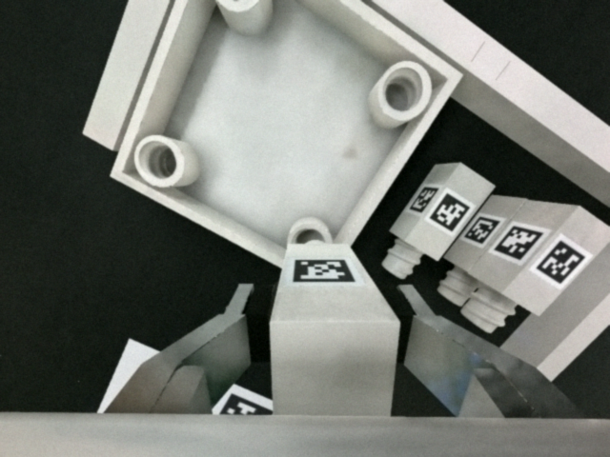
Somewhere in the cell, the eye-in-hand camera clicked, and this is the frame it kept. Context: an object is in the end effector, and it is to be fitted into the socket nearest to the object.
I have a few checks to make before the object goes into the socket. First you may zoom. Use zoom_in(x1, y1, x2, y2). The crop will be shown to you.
zoom_in(230, 190, 380, 340)
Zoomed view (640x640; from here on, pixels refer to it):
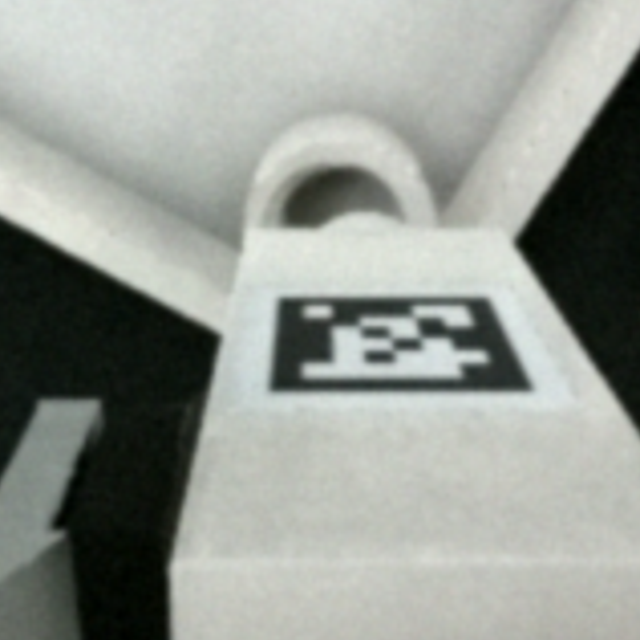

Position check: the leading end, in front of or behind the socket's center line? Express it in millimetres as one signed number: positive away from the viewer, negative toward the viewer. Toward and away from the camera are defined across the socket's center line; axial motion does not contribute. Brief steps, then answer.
Leading end at [363, 277], socket at [335, 231]
Gap along the axis ≈ 18.8 mm
Pushed straight in, it lands at [358, 237]
Its miss has a component of 7.6 px away from the viewer
Scale that way ≈ 5.87 px/mm
Offset = 7.6 / 5.87 = 1.3 mm
Answer: +1.3

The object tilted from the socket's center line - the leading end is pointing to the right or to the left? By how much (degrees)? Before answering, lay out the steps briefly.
Leading end at [363, 277]
50 mm back along its center line: [390, 456]
If it were straight, that would be at [385, 459]
The difference has a component of 5.4 px to the right
At about 10.59 px/mm, that's 5.4 / 10.59 = 0.5 mm
Its back end leans asin(0.5 / 50) = 1° that way, so its leading end points to the left
Answer: Left, 1°

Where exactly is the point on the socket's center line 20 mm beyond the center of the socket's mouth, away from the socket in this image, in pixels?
[337, 273]

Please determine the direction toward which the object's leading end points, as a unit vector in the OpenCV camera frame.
[-0.01, -0.22, 0.98]

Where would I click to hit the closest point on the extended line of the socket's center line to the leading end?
[337, 270]
